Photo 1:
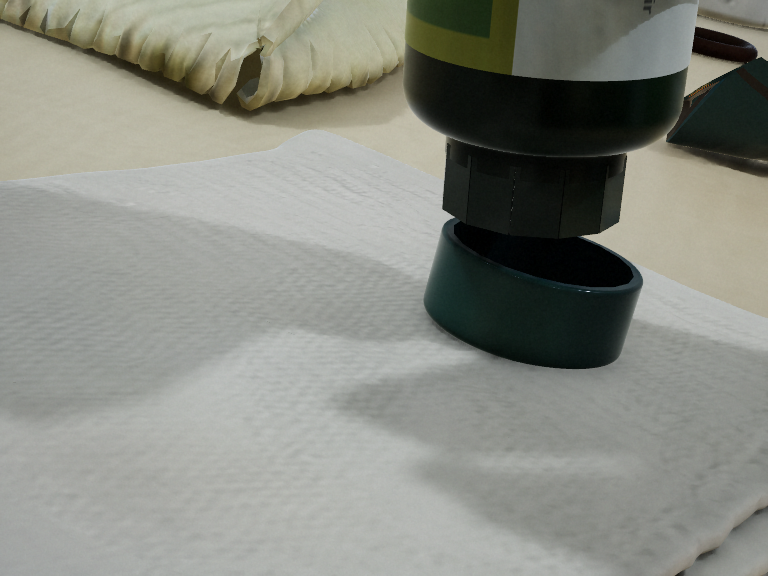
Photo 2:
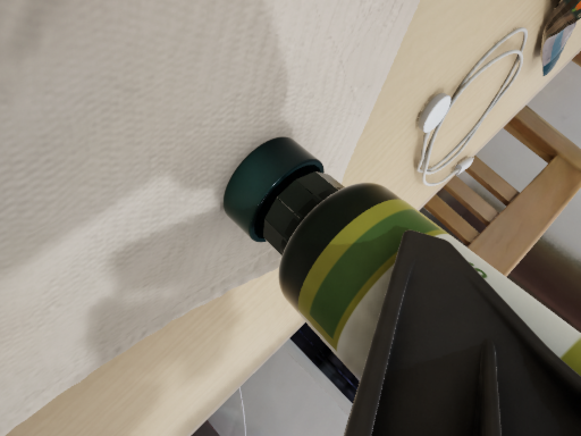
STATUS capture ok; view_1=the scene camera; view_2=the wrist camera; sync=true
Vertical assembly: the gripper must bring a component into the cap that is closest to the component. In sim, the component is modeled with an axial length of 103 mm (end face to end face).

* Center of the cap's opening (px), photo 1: [543, 251]
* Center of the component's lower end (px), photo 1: [529, 208]
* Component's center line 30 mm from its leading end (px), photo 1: [545, 47]
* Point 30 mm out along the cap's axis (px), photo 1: [587, 97]
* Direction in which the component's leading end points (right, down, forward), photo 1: [-0.06, 0.93, 0.36]
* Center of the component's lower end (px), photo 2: [300, 211]
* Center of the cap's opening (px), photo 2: [288, 202]
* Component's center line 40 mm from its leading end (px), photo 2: [379, 282]
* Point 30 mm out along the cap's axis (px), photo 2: [347, 254]
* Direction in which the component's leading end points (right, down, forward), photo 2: [-0.62, -0.57, 0.54]
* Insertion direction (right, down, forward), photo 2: [-0.69, -0.62, 0.38]
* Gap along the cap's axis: 7.6 mm
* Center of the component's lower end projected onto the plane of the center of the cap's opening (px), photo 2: [285, 198]
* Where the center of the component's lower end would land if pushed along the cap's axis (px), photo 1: [518, 246]
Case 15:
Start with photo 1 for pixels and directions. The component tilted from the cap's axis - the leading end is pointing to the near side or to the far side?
Far side
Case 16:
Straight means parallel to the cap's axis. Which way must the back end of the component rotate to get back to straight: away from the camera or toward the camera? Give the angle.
Away from the camera, 3°
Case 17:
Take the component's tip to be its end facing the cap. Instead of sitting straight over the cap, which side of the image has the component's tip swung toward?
Right
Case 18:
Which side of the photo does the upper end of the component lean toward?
The left.
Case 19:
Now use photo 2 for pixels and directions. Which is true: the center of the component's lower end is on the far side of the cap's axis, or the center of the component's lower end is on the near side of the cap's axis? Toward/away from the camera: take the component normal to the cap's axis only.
Near side
